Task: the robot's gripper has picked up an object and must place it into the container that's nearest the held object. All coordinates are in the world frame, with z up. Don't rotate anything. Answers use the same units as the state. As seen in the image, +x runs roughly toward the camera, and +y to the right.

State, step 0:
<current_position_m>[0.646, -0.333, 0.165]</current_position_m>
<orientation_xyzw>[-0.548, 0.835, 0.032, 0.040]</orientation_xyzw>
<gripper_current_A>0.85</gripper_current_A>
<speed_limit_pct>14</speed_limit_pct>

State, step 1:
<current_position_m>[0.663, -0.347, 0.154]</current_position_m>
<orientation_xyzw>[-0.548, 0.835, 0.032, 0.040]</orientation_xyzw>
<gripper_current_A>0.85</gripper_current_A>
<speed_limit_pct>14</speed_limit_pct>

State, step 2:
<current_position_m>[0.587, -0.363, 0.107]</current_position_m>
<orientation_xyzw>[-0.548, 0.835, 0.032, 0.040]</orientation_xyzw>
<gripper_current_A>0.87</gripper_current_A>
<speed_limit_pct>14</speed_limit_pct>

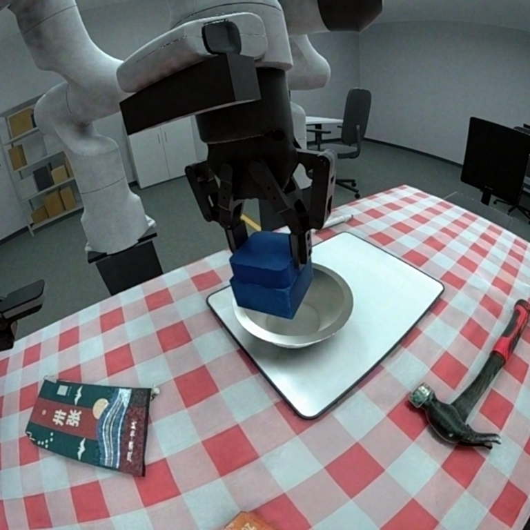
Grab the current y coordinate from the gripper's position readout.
-0.363 m
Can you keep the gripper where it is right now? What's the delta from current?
[0.000, 0.000, 0.000]
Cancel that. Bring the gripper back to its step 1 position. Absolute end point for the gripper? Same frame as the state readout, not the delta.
[0.663, -0.347, 0.154]
